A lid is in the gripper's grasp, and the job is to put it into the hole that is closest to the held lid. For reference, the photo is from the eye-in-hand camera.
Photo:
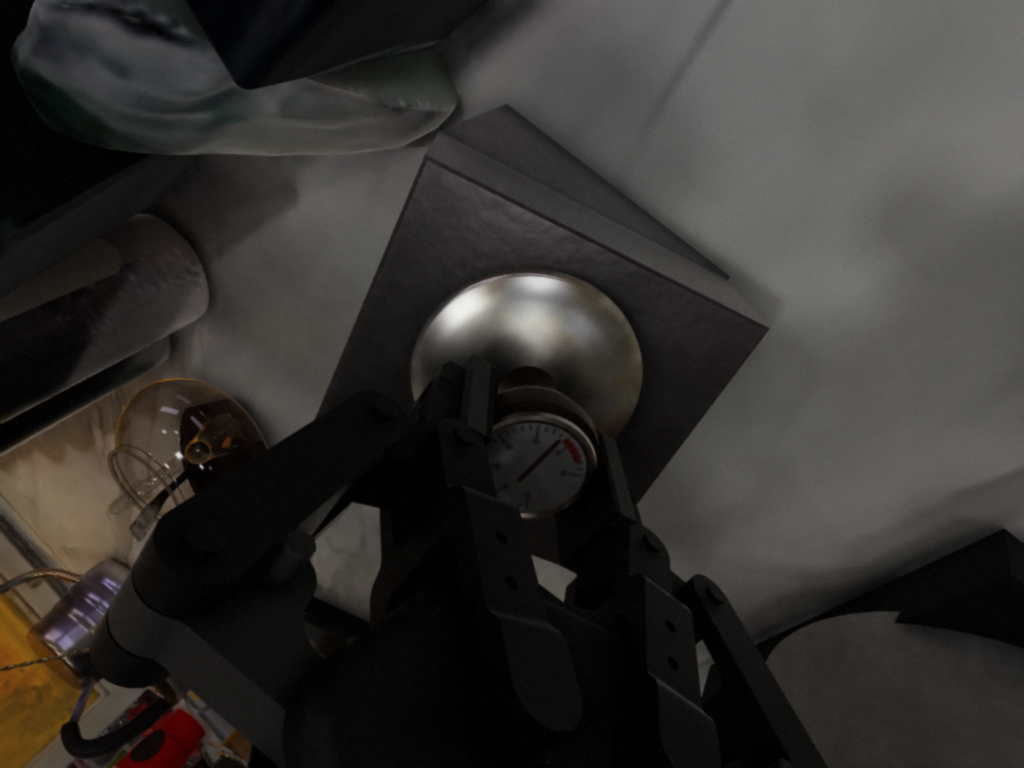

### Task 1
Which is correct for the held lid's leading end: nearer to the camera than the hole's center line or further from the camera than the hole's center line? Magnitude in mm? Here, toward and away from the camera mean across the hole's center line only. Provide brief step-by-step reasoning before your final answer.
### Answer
Leading end at (526, 377), hole at (525, 387)
Gap along the axis ≈ 2.8 mm
Pushed straight in, it lands at (526, 373)
Its miss has a component of 13.5 px nearer to the camera
Scale that way ≈ 2.72 px/mm
Offset = 13.5 / 2.72 = 5.0 mm
Answer: nearer, 5.0 mm
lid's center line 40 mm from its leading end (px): (530, 451)
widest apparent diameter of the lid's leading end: 229 px
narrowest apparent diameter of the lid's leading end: 200 px
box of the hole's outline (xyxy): [407, 275, 643, 480]
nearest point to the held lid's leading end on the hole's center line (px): (526, 391)
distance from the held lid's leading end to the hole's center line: 5.0 mm
